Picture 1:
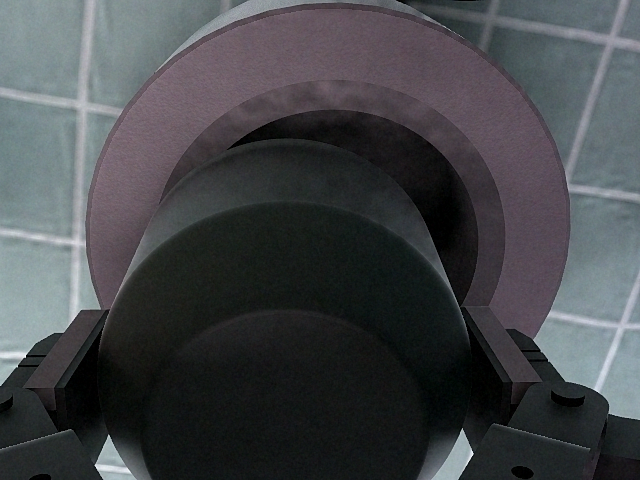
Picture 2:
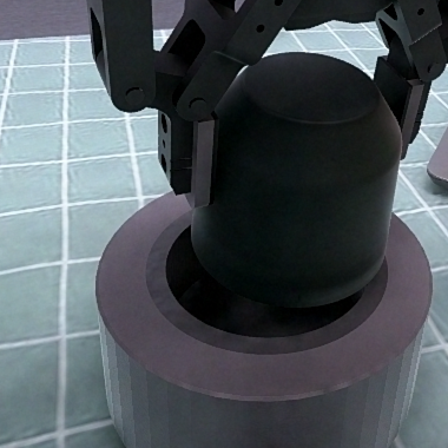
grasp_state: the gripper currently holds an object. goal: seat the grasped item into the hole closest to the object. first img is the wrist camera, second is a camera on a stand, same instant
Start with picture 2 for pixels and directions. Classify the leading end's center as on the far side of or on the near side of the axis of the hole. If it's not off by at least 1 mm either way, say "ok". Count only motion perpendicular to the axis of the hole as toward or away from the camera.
Far side

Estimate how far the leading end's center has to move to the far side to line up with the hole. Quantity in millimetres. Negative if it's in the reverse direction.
-10.0

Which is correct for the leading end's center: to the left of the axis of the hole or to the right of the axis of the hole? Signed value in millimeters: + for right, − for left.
7.3

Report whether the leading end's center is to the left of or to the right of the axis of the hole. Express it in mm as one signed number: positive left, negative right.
-7.3

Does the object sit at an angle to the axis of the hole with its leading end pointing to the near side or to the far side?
Far side

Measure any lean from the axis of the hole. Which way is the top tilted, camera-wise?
Toward the camera.
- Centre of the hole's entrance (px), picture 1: (330, 256)
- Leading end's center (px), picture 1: (288, 288)
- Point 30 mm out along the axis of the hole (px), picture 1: (338, 313)
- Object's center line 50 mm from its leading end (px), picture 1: (286, 386)
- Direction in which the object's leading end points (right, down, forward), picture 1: [-0.04, -0.30, 0.95]
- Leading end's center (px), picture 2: (290, 230)
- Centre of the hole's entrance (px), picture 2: (269, 260)
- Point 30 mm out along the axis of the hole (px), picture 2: (272, 195)
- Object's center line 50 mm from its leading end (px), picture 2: (305, 125)
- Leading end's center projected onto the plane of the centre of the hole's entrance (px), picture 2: (289, 244)
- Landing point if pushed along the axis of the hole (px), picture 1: (288, 276)

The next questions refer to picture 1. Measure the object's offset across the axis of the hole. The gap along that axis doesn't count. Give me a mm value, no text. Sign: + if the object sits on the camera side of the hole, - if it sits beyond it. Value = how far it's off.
-4.9
